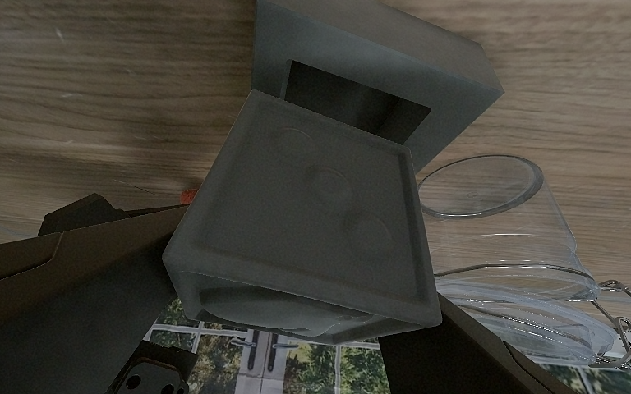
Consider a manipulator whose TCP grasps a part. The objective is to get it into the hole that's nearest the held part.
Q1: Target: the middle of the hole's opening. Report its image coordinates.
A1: (336, 139)
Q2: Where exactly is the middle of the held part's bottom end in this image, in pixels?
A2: (310, 173)
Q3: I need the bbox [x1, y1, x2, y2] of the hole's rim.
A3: [268, 57, 433, 187]
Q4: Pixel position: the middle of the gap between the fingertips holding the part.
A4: (305, 241)
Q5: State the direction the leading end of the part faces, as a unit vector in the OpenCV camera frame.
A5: [0.11, -0.78, 0.61]
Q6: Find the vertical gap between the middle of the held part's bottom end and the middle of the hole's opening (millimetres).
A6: 20.9
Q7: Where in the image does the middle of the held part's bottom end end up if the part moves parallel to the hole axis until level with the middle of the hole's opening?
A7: (316, 136)
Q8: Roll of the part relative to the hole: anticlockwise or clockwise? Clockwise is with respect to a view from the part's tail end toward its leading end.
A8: clockwise
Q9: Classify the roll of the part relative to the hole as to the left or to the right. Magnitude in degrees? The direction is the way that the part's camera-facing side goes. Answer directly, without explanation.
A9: 3 degrees right
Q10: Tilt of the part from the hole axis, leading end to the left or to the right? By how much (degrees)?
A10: 0 degrees
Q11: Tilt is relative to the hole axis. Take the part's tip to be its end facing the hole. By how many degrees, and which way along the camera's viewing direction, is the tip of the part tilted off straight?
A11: 5° away from the camera
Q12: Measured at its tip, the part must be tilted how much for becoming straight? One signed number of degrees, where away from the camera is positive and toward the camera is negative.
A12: -5°
